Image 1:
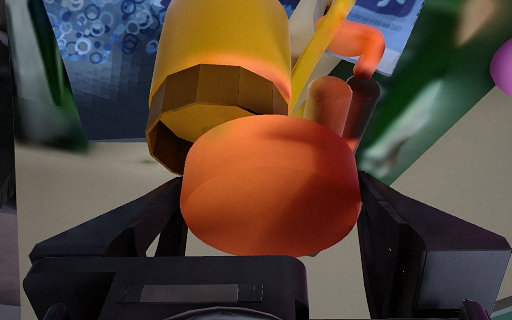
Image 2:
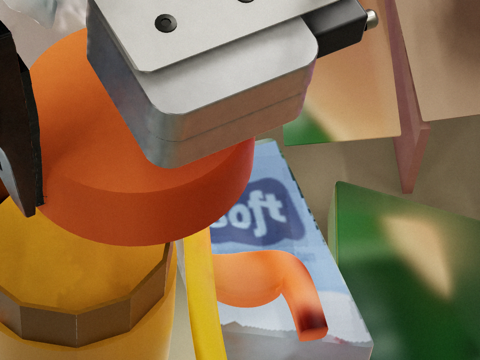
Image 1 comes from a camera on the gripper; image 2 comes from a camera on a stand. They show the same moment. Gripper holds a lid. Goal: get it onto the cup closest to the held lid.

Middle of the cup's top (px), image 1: [217, 148]
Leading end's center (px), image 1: [270, 172]
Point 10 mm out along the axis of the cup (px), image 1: [215, 167]
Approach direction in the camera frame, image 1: [0.03, -0.83, 0.56]
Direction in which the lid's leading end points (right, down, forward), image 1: [0.02, -0.78, 0.63]
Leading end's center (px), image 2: [135, 153]
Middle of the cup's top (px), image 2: [69, 221]
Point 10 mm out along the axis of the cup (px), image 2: [68, 203]
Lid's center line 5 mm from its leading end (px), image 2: [135, 142]
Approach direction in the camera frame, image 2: [-0.07, 0.55, 0.83]
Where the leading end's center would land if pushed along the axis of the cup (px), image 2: [134, 181]
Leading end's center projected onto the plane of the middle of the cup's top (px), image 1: [270, 142]

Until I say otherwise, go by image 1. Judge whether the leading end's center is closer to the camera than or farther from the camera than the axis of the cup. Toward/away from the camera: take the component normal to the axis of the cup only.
Closer

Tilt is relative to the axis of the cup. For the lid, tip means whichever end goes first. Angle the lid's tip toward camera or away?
toward

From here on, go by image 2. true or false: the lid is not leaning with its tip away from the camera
true

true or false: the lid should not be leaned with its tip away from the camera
false
